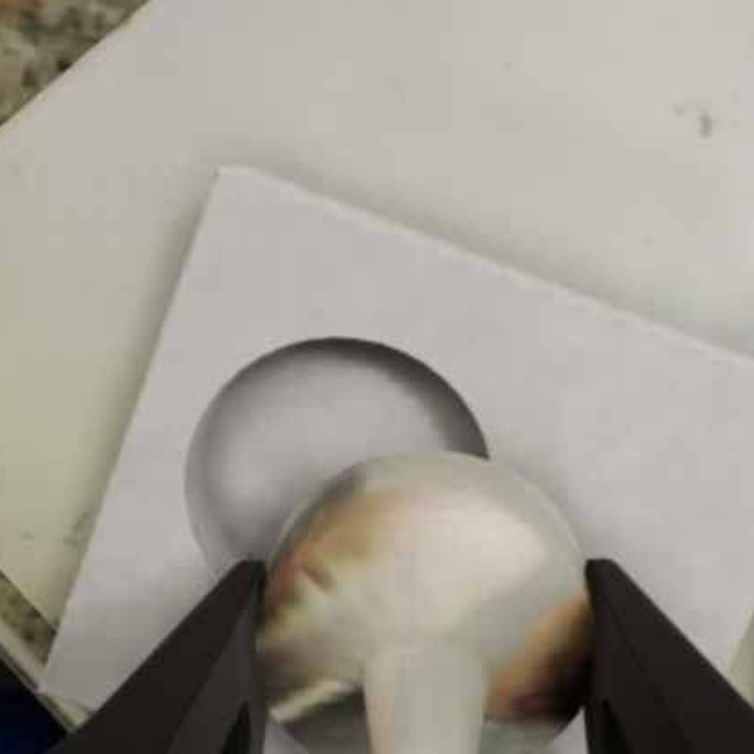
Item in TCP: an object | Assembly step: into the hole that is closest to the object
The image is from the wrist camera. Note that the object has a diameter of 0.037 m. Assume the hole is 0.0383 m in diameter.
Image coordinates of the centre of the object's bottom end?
(426, 581)
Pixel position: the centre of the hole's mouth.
(338, 489)
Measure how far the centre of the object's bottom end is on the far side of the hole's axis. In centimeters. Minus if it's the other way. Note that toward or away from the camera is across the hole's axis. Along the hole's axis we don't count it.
0.7
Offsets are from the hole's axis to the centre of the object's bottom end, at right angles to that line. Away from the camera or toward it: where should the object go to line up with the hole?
Toward it
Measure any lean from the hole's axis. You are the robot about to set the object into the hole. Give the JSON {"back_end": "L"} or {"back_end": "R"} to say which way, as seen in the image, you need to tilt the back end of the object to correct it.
{"back_end": "L"}
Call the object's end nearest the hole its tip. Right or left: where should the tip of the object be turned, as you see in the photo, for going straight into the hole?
right
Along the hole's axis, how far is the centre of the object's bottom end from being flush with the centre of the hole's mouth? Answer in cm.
0.7 cm
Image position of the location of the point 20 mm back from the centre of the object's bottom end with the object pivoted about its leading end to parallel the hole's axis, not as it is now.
(424, 666)
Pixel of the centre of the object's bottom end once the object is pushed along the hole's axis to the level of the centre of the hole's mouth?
(427, 559)
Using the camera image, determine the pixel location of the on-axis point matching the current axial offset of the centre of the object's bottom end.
(333, 508)
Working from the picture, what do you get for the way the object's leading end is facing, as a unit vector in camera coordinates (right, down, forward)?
[-0.02, -0.39, 0.92]
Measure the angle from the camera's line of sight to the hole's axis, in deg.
19 degrees
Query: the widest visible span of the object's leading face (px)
311 px
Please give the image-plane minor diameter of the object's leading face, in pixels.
252 px
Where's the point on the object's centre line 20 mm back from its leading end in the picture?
(425, 710)
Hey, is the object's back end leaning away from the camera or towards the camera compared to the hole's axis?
Away
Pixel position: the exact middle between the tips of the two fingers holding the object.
(426, 600)
